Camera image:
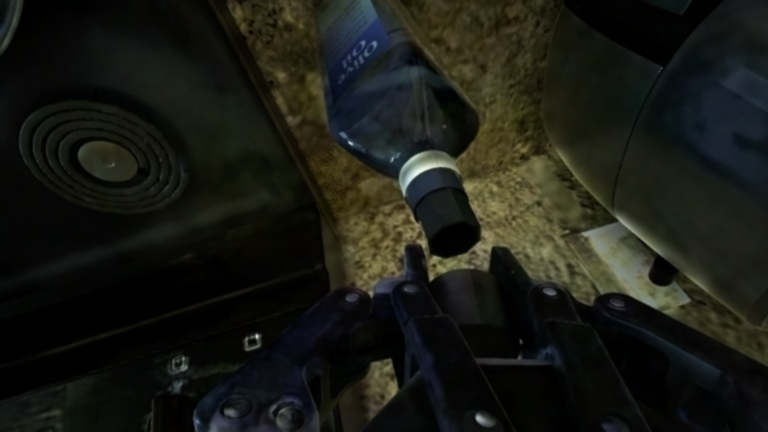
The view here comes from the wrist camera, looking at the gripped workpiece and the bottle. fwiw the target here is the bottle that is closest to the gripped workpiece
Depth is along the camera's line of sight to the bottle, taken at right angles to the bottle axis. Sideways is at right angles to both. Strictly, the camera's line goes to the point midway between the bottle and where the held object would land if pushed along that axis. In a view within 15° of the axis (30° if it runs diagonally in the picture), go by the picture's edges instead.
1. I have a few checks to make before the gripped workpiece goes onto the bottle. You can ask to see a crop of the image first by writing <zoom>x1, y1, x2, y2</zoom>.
<zoom>330, 130, 570, 370</zoom>
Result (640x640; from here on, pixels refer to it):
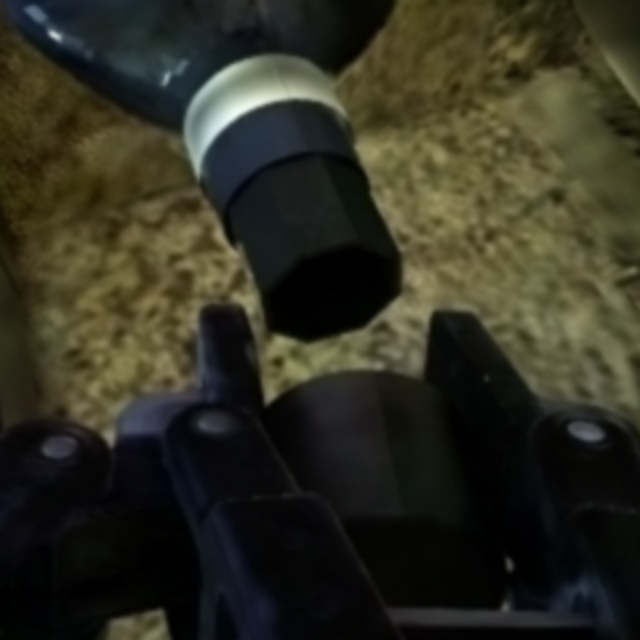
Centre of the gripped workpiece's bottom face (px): x=354, y=448
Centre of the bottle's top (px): x=332, y=294
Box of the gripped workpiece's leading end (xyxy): [245, 367, 466, 520]
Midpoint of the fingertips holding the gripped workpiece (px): x=334, y=357
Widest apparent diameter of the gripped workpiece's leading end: 222 px
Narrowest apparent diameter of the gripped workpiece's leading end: 151 px
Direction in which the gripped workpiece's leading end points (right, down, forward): [0.03, -0.58, 0.82]
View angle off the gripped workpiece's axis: 48°
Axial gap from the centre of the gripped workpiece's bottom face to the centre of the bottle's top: 33 mm
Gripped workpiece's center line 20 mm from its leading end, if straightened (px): x=404, y=575
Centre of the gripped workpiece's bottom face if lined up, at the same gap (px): x=400, y=456
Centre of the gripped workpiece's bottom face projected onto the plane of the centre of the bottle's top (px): x=290, y=283
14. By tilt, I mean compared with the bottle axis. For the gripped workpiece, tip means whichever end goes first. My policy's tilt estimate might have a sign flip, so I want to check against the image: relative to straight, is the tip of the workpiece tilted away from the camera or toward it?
The tip is tilted away from the camera.
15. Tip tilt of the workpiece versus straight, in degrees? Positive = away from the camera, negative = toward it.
+14°
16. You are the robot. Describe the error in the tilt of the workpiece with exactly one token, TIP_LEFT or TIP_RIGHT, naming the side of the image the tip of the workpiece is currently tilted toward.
TIP_RIGHT
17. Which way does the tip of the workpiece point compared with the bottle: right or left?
Right
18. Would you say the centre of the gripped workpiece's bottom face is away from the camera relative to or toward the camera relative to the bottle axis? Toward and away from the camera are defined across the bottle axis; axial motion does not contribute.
Toward
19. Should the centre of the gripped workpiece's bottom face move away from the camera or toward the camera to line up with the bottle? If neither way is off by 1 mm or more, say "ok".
Away
